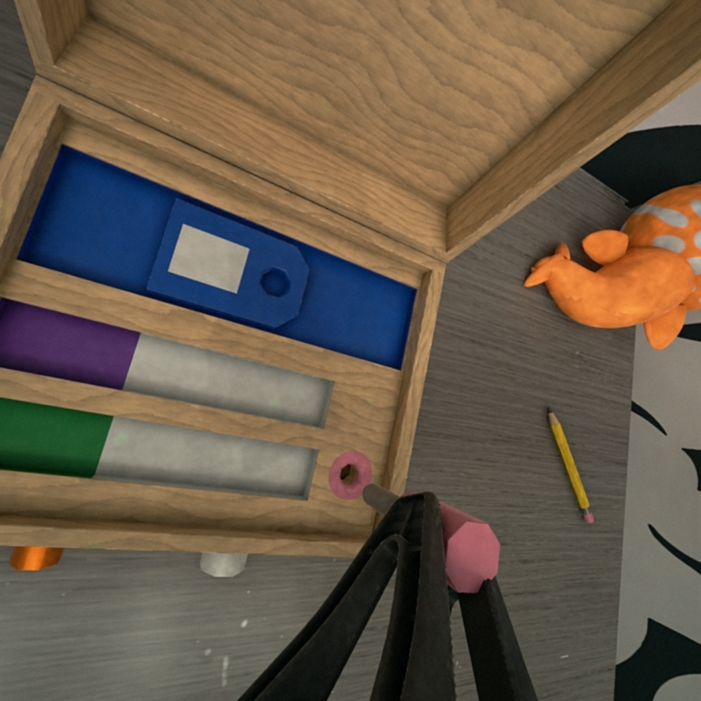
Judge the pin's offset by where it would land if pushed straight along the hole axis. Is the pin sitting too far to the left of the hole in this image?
Yes

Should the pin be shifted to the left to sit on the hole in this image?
No

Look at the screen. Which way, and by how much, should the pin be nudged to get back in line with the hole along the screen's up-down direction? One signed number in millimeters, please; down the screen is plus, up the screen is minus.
+1 mm

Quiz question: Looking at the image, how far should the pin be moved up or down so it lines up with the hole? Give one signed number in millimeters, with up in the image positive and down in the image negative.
-1 mm

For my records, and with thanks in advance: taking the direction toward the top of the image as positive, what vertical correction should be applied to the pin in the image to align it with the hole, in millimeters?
-1 mm

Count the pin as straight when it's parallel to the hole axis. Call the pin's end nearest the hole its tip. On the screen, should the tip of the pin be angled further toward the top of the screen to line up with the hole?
Yes

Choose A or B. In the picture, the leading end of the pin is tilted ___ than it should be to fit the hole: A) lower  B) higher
A

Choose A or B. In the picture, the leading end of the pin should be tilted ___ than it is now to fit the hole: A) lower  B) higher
B

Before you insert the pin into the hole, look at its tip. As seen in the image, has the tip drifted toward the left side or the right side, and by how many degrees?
The right side, 4.0 degrees

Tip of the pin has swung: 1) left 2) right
2
